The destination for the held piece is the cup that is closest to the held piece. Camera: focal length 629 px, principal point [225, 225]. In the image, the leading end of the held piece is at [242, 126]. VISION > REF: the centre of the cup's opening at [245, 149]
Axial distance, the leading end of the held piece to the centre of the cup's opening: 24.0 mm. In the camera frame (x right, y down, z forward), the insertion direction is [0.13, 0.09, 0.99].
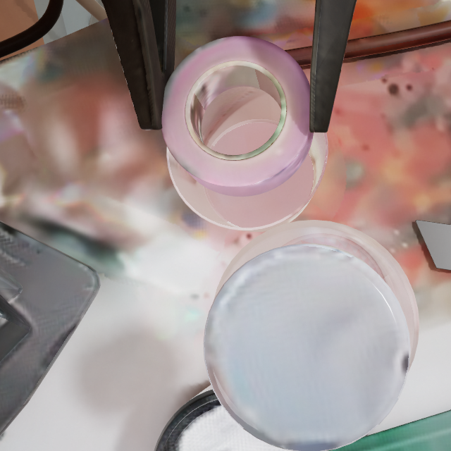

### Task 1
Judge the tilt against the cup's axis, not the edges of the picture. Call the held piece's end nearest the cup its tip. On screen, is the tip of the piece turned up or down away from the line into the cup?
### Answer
down
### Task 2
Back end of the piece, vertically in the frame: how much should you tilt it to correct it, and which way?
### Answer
2°, down
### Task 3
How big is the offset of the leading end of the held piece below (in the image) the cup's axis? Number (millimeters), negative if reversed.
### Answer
-1.8
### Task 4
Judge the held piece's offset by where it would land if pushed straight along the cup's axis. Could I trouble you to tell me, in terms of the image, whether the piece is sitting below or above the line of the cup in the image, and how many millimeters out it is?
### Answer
Above, 1.8 mm
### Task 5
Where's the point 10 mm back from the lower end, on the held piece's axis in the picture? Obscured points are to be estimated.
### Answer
[238, 117]
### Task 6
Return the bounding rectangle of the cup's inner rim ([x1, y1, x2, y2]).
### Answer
[168, 73, 325, 228]
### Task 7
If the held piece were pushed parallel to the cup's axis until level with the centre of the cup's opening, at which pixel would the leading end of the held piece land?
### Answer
[250, 144]
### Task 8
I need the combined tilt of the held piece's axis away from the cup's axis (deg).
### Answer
2°
